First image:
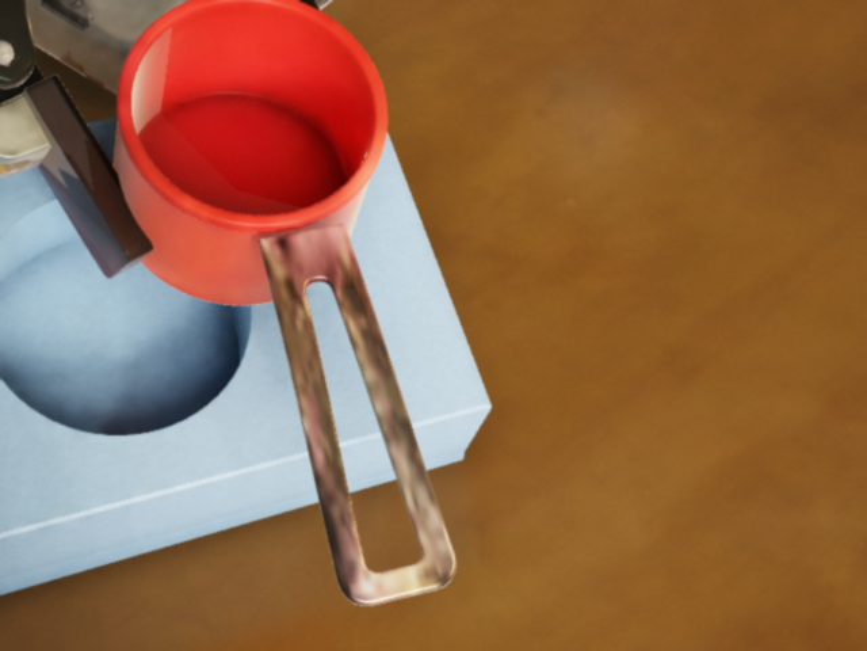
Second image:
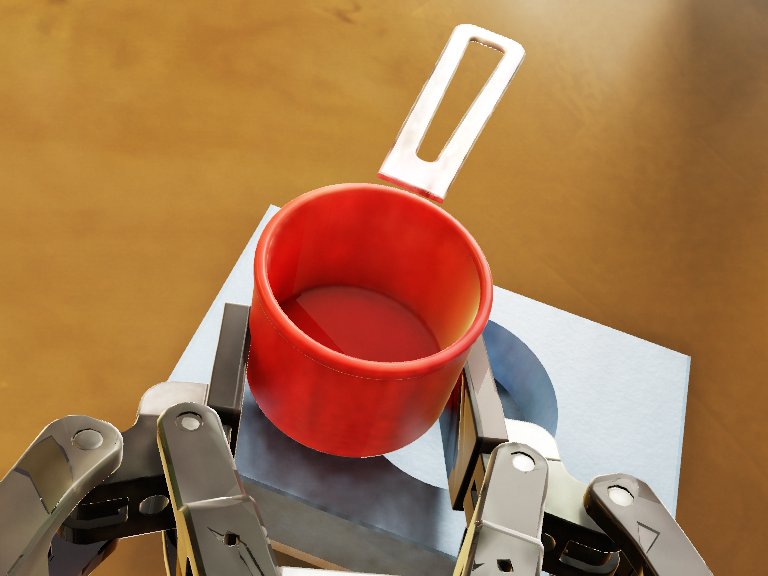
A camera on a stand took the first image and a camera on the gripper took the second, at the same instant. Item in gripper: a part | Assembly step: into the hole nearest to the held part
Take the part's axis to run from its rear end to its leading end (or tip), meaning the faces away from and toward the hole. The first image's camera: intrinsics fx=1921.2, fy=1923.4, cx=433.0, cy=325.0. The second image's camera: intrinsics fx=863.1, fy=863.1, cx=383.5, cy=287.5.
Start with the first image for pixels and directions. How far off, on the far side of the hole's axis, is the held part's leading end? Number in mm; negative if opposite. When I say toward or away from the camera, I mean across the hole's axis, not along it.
23.1

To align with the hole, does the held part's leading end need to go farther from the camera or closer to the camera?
Closer
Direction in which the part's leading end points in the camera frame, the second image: [-0.19, 0.61, 0.77]
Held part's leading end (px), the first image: (235, 195)
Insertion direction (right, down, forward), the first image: [-0.20, 0.41, 0.89]
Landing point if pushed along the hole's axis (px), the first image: (228, 225)
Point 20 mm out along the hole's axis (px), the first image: (122, 265)
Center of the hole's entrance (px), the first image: (116, 308)
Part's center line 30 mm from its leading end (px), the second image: (371, 287)
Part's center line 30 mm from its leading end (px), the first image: (250, 121)
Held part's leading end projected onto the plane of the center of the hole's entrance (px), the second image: (341, 394)

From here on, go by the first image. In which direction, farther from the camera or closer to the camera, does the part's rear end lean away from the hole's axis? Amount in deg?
Closer, 0.6 deg
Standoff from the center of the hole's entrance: 13.6 mm
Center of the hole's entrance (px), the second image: (456, 393)
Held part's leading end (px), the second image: (349, 364)
